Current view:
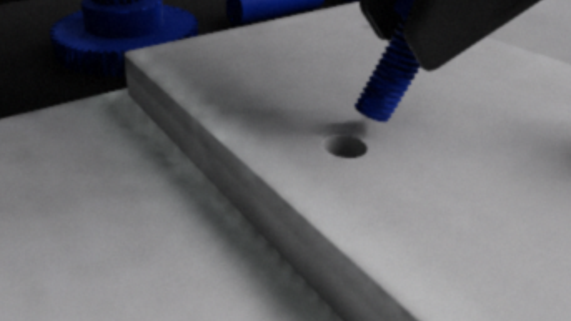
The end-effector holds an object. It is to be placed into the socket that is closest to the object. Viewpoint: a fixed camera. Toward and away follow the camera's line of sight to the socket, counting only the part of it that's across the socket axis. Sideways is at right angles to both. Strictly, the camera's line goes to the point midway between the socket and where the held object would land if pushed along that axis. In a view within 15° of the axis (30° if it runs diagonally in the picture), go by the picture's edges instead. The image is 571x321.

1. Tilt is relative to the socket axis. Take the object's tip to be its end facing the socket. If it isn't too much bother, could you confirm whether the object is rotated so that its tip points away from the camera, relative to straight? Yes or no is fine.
No
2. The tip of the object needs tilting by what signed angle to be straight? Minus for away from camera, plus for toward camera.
-10°
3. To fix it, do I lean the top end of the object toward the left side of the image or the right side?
Left side
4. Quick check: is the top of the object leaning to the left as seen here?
No.
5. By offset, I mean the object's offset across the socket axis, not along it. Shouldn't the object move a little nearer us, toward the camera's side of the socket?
Yes
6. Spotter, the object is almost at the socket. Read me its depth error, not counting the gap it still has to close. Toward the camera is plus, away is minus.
-7.9 mm
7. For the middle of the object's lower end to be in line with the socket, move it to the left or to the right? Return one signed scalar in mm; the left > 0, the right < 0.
+3.5
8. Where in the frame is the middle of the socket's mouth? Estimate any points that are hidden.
(344, 145)
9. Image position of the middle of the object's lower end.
(370, 113)
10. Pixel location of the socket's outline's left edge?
(323, 141)
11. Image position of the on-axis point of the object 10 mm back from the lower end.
(395, 70)
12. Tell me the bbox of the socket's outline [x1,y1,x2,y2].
[323, 134, 366, 157]
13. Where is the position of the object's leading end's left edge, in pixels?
(353, 106)
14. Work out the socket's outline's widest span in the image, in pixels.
44 px
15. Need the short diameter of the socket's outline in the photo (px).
22 px
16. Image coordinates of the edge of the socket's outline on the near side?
(341, 156)
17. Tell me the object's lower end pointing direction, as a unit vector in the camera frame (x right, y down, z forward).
[-0.25, 0.77, 0.58]
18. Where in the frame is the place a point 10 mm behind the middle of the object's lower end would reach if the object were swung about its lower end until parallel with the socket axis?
(383, 70)
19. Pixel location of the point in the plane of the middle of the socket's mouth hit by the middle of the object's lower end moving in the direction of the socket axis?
(366, 130)
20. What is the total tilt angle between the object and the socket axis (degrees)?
17 degrees
